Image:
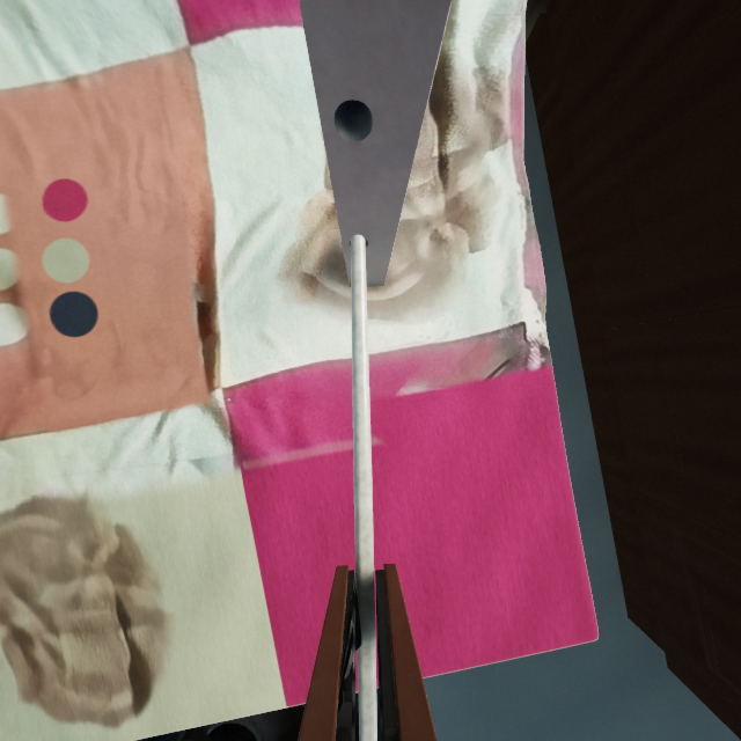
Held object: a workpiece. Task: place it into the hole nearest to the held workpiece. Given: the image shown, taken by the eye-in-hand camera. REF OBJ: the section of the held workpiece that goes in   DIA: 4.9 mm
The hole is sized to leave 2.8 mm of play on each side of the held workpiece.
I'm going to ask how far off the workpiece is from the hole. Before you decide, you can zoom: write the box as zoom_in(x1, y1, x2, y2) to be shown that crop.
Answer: zoom_in(160, 10, 520, 370)
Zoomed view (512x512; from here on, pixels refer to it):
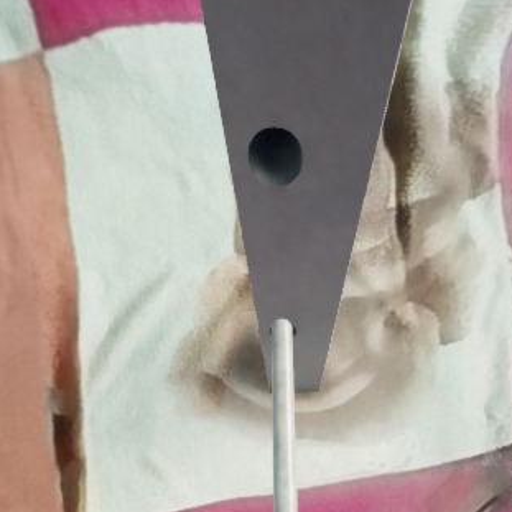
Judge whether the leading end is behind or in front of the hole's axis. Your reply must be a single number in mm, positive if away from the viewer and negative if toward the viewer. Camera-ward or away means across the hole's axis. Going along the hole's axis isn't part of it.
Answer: +9
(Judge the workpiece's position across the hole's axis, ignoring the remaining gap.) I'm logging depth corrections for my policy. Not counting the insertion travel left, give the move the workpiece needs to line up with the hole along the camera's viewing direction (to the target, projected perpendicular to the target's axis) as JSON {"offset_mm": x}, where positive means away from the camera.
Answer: {"offset_mm": -9}
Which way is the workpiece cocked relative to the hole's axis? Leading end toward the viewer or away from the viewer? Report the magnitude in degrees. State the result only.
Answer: toward, 5°
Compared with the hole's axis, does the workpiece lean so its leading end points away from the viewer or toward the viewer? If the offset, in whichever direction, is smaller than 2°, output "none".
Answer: toward
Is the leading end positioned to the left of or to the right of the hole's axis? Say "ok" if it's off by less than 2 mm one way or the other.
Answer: ok
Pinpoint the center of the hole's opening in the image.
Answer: [275, 159]
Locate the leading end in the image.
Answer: [281, 322]
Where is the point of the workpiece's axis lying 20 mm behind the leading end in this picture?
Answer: [283, 414]
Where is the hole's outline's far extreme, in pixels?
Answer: [276, 186]
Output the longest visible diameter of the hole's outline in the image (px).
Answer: 60 px
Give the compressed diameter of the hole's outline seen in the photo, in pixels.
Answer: 54 px
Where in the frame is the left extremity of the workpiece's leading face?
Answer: [270, 322]
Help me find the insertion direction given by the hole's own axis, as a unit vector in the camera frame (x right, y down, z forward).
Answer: [-0.03, -1.00, 0.00]
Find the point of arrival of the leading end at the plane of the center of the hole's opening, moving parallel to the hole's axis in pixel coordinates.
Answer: [277, 204]
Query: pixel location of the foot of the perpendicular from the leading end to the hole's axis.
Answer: [280, 295]
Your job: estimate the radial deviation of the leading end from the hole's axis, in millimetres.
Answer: 9 mm
